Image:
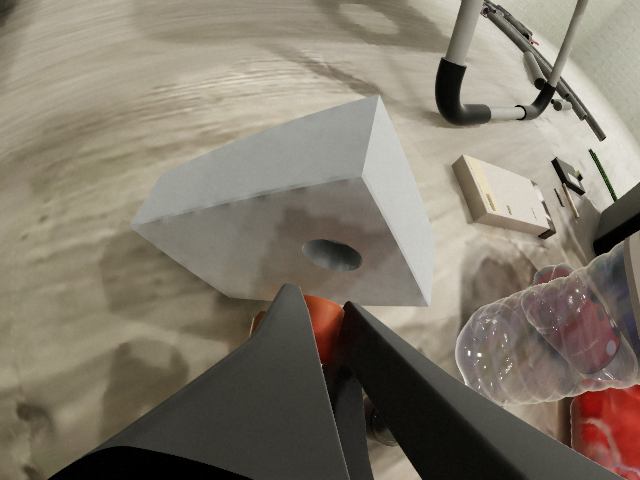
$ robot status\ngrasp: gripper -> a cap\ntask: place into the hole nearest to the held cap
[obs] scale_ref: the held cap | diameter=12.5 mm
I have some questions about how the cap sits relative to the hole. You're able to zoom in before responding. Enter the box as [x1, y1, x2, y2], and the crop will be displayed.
[270, 240, 400, 370]
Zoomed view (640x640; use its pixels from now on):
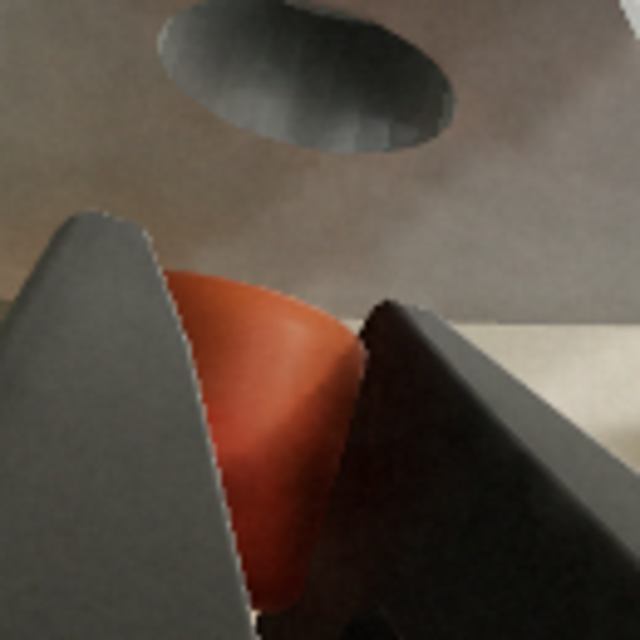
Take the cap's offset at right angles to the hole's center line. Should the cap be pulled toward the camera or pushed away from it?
pulled
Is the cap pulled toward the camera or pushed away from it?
pushed
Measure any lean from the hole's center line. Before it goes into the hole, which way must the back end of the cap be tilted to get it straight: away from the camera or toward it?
The back end must be tilted 5° toward the camera.
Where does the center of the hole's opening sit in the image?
[305, 81]
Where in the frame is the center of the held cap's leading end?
[241, 309]
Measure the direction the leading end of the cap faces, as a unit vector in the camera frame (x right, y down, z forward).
[0.25, -0.87, 0.42]
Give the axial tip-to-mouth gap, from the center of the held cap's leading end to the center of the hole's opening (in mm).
11 mm
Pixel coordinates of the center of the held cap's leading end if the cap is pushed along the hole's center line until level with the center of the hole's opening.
[295, 103]
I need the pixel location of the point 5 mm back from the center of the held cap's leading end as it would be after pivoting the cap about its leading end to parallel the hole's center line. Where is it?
[214, 409]
